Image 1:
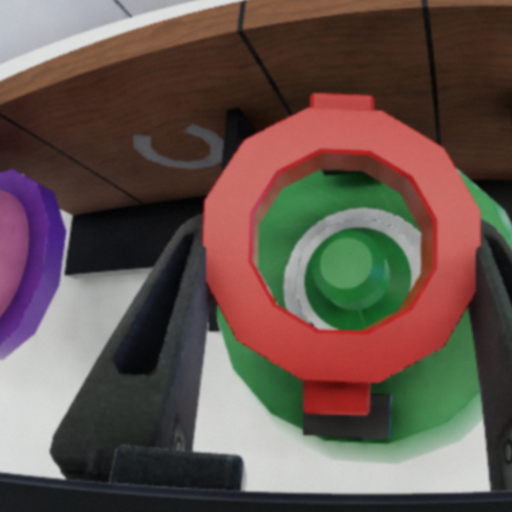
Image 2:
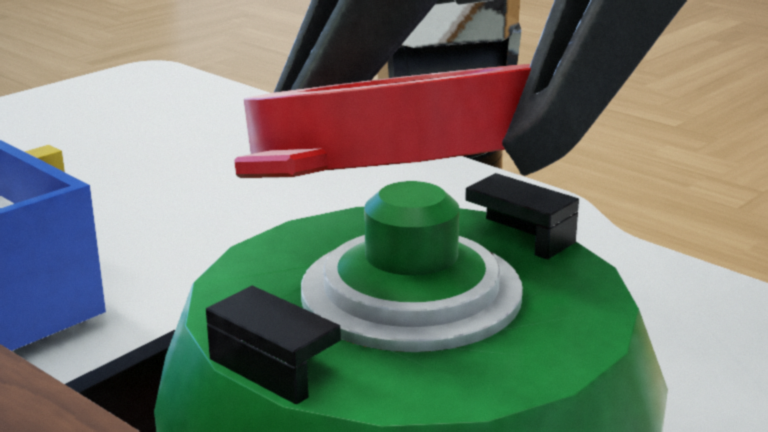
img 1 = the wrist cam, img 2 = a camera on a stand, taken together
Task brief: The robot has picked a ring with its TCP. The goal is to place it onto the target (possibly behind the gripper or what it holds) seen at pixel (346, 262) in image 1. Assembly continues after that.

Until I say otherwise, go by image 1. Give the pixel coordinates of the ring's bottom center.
[340, 248]
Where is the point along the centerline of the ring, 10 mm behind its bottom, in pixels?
[343, 241]
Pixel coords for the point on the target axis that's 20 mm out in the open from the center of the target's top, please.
[329, 238]
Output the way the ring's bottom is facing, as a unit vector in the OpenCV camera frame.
[0.04, -0.08, 1.00]
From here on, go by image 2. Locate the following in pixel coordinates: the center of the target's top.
[411, 193]
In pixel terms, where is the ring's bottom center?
[407, 148]
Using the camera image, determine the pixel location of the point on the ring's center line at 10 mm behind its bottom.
[402, 99]
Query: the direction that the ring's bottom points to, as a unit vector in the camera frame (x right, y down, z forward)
[0.11, 0.98, 0.14]
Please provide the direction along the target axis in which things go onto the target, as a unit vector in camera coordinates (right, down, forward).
[0.00, 0.91, 0.42]
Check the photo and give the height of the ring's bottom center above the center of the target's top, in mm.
10 mm
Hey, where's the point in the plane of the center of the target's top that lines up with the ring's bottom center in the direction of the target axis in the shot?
[407, 194]
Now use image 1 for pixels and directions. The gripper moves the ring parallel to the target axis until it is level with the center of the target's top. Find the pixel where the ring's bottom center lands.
[348, 260]
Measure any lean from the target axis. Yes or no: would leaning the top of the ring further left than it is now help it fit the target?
yes
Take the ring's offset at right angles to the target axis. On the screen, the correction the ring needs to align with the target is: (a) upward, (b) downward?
(b) downward
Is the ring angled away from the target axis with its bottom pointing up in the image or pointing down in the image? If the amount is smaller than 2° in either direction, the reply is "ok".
up
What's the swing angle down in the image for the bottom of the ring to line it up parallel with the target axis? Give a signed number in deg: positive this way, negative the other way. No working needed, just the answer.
9
